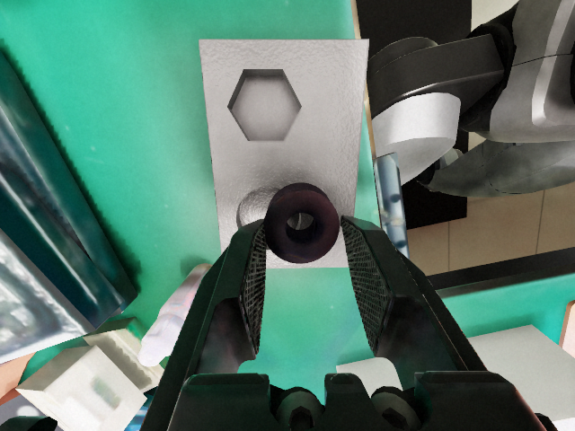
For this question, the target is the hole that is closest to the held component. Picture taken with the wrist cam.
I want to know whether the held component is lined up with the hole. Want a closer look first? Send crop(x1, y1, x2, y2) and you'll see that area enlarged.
crop(180, 70, 390, 280)
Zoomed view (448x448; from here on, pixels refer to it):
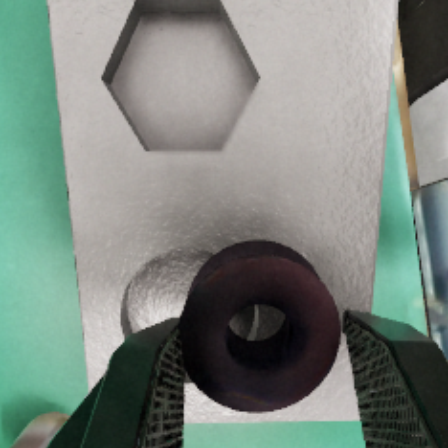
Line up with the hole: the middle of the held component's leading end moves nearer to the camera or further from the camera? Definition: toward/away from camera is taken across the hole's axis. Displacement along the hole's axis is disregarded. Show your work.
Leading end at [255, 312], hole at [189, 319]
Gap along the axis ≈ 12.4 mm
Pushed straight in, it lands at [252, 297]
Its miss has a component of 21.2 px nearer to the camera
Scale that way ≈ 3.67 px/mm
Offset = 21.2 / 3.67 = 5.8 mm
So: Further
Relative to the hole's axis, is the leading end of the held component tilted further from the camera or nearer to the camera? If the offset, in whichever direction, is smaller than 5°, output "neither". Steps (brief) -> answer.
If it were straight, the held component would be seen about 18° from end-on
It's seen about 19° from end-on
Its tail end leans 19 - 18 = 1° further from the camera, so its leading end points nearer to the camera
So: neither
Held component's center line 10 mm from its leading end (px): [259, 327]
